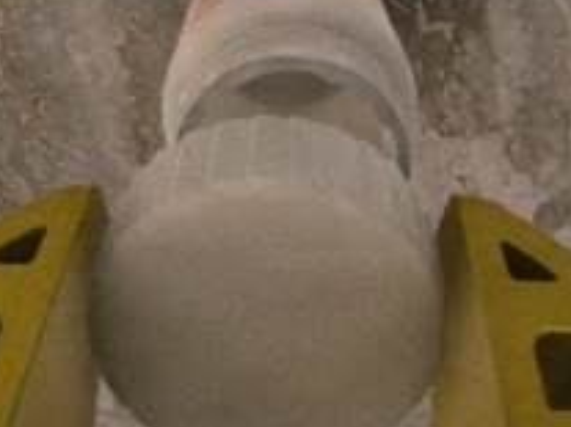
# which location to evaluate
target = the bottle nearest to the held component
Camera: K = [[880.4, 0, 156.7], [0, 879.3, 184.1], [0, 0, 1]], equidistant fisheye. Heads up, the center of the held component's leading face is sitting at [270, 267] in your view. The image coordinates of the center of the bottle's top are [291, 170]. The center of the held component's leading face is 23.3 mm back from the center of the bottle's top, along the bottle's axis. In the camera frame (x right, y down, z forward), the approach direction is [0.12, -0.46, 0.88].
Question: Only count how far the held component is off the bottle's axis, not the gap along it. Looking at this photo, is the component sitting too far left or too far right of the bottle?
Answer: It's sitting too far left.

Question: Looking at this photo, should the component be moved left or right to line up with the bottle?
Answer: It should be moved right.

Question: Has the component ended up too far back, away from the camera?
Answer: Yes

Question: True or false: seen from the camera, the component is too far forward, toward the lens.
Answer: False

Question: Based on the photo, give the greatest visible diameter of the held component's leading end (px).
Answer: 328 px

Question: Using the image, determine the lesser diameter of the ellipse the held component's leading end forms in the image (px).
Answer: 276 px

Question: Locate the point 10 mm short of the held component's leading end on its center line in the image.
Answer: [267, 315]

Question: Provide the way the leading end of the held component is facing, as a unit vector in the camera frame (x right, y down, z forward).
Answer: [0.14, -0.46, 0.88]

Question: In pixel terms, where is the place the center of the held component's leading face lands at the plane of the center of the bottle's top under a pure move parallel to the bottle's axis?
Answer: [272, 182]

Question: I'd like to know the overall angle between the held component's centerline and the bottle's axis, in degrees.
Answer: 1°
